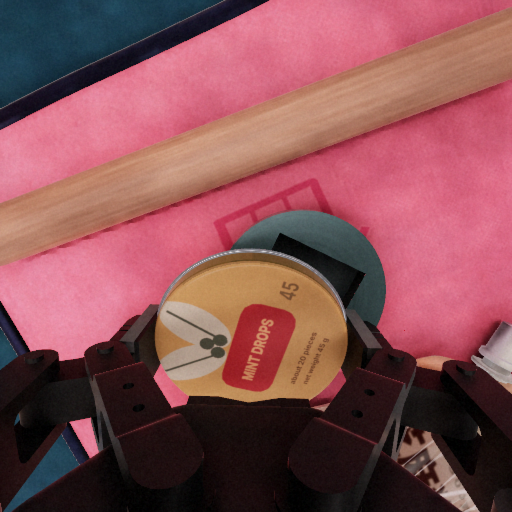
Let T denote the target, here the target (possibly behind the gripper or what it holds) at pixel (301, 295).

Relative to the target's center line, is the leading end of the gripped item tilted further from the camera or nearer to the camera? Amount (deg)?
nearer, 14°

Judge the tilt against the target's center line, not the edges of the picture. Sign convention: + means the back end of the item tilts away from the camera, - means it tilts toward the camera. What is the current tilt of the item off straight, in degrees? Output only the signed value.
+14

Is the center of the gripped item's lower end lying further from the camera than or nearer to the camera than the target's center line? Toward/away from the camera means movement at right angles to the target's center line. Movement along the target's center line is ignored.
further

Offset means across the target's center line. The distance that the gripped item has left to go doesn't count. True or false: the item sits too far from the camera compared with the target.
True

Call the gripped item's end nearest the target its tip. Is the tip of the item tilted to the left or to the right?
The tip is tilted to the right.

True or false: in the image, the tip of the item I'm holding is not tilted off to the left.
True
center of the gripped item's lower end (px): (251, 334)
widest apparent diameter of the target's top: 170 px
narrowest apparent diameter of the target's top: 161 px
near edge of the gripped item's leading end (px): (234, 248)
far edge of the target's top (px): (311, 371)
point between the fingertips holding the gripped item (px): (252, 324)
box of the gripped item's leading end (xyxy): [156, 247, 346, 402]
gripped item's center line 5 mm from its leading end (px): (251, 342)
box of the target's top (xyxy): [217, 210, 386, 371]
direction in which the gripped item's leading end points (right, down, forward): [0.01, -0.42, 0.91]
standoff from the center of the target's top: 11.8 mm
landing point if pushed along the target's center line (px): (252, 323)
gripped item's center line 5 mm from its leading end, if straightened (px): (251, 339)
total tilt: 14°
